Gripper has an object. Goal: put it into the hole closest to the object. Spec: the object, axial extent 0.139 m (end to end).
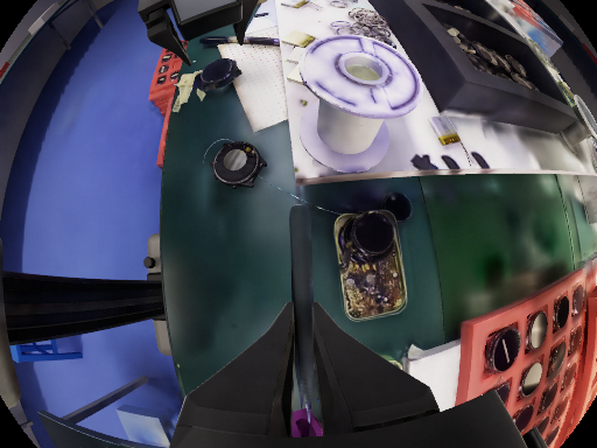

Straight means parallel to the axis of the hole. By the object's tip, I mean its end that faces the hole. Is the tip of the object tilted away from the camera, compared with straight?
No
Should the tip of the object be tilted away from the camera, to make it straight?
Yes
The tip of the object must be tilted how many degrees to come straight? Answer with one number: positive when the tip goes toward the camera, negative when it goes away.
-8°
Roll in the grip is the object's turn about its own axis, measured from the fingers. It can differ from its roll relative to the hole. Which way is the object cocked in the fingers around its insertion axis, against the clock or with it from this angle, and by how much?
Against the clock, 21°
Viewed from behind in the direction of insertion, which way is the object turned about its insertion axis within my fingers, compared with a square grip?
Anticlockwise
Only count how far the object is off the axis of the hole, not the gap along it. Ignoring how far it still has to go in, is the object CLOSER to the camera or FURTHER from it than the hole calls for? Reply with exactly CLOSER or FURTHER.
FURTHER
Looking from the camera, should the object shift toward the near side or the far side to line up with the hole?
Near side
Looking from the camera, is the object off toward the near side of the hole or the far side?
Far side
